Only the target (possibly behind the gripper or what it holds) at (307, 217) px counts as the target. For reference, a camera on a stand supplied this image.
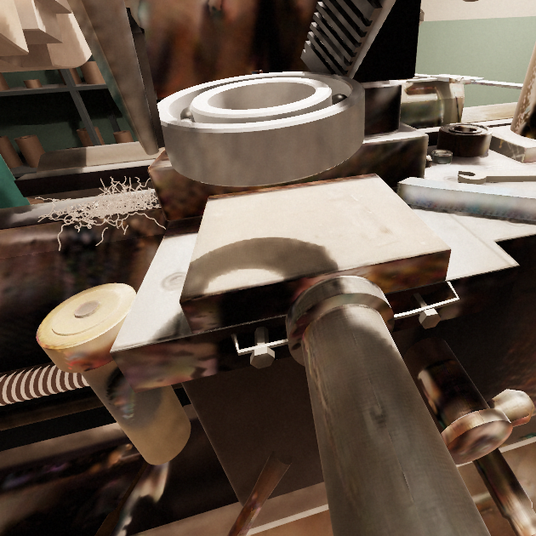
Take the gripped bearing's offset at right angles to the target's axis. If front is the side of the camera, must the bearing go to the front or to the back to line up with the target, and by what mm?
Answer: To the back, 31 mm.
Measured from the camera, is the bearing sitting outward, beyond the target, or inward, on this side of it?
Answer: Inward
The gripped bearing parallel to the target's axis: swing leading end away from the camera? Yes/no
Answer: No
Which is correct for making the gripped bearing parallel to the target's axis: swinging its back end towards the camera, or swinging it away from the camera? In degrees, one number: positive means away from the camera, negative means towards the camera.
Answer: +6
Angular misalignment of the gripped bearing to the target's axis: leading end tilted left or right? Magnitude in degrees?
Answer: Right, 1°
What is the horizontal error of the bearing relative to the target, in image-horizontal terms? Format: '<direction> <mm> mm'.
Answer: left 12 mm
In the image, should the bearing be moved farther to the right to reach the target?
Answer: Yes
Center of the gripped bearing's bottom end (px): (270, 139)
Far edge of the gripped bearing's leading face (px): (270, 111)
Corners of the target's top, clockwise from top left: (207, 196), (376, 172), (454, 249), (176, 302)
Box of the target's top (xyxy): [176, 172, 454, 302]
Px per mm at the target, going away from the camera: 0.9
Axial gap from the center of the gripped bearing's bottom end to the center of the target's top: 54 mm
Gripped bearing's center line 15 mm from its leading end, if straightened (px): (264, 97)
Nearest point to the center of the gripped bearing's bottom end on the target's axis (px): (298, 119)
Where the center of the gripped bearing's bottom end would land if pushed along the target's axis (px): (287, 254)
